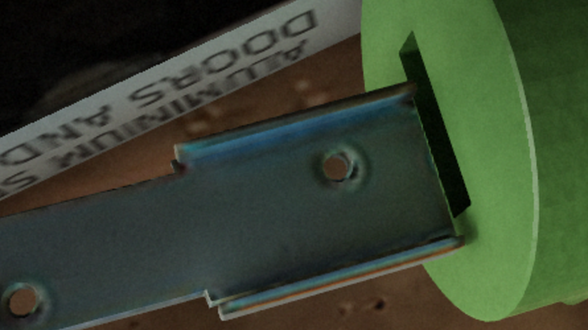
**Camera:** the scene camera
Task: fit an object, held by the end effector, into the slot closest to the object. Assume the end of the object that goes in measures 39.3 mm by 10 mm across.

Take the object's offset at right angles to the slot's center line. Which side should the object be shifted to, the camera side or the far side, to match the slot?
The far side, 3.0 mm.

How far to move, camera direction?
3.0 mm away from the camera.

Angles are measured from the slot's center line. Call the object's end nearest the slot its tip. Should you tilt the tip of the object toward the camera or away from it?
away

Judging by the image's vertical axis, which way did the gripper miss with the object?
Down
